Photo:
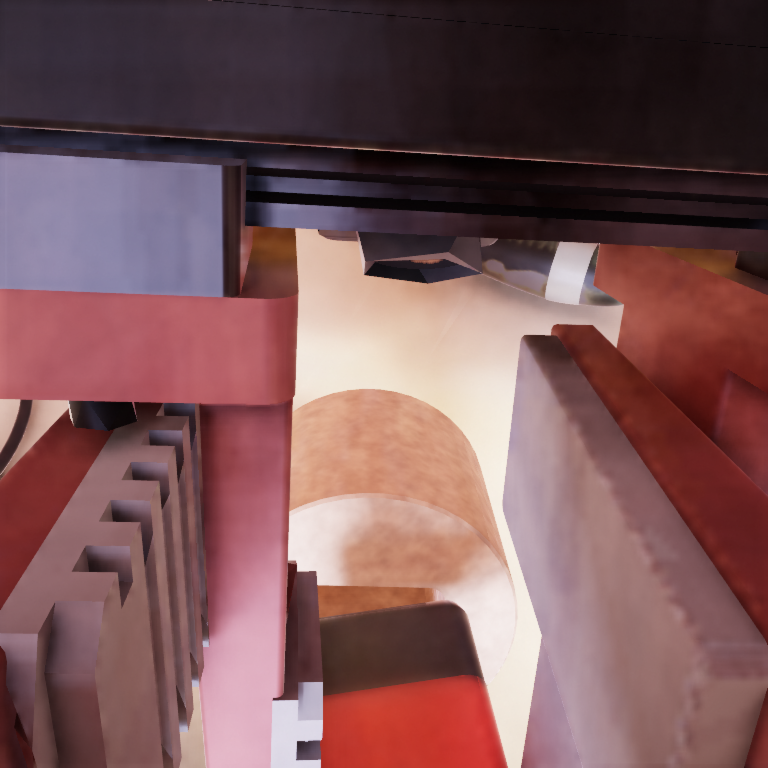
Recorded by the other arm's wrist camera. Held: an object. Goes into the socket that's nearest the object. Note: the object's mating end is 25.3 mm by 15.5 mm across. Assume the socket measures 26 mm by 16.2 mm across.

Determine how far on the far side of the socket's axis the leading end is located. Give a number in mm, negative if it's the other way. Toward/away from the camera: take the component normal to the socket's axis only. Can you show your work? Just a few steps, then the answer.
Leading end at (383, 639), socket at (368, 625)
Gap along the axis ≈ 14.3 mm
Pushed straight in, it lands at (381, 580)
Its miss has a component of 44.3 px closer to the camera
Scale that way ≈ 4.83 px/mm
Offset = 44.3 / 4.83 = 9.2 mm
=> -9.2

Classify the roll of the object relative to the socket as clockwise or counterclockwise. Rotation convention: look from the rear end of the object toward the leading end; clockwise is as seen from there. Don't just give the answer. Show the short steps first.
Across its leading end, its midline runs from (303, 651) to (462, 628)
Matched to the socket, that would run from (303, 642) to (462, 637)
So it's rolled about 9° counterclockwise
=> counterclockwise

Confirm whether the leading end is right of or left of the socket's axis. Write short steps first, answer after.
Leading end at (383, 639), socket at (368, 625)
Gap along the axis ≈ 14.3 mm
Pushed straight in, it lands at (381, 580)
Its miss has a component of 14.4 px right
Scale that way ≈ 5.93 px/mm
Offset = 14.4 / 5.93 = 2.4 mm
=> right

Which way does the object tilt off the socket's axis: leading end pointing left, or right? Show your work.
Leading end at (383, 639)
10 mm back along its center line: (390, 693)
If it were straight, that would be at (385, 689)
The difference has a component of 5.2 px right
At about 7.22 px/mm, that's 5.2 / 7.22 = 0.7 mm
Its rear end leans asin(0.7 / 10) = 4° that way, so its leading end points left
=> left

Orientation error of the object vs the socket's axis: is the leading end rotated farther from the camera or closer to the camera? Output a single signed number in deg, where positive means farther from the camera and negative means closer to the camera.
-5
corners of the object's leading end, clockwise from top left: (296, 615), (460, 592), (465, 662), (310, 685)
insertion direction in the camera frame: [-0.02, -0.39, 0.92]
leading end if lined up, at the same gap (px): (368, 687)
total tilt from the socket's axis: 6°
